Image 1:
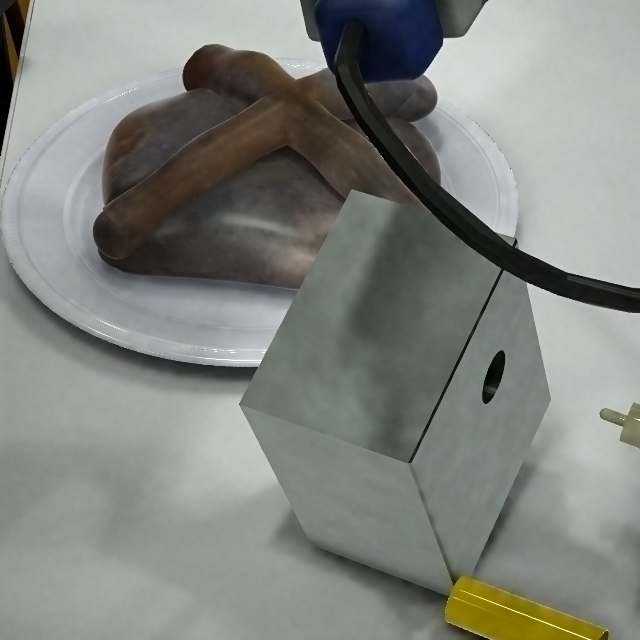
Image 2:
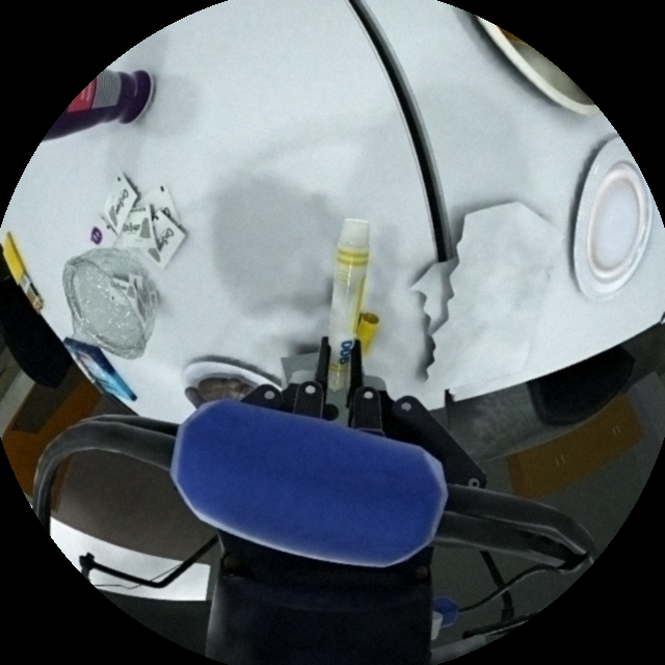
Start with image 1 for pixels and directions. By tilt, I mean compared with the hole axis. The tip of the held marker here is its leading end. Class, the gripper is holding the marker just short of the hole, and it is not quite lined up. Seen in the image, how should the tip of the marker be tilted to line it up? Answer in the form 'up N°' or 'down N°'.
down 2°
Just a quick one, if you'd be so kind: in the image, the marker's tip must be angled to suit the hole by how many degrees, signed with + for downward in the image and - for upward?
+2°
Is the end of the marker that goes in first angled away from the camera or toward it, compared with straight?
toward
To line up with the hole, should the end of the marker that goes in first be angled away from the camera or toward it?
away
